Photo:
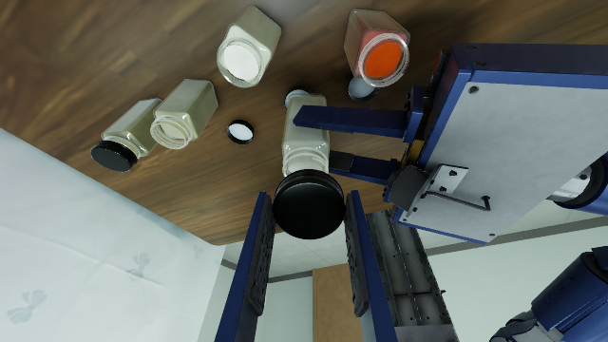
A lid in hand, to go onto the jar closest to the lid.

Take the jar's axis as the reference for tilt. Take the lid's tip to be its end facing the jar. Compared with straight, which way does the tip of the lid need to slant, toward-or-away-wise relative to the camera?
Toward the camera

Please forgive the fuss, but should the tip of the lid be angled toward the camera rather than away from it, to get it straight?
Yes

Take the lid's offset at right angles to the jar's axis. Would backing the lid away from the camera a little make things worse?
No

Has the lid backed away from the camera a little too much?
No

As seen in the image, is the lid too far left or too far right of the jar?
Too far right
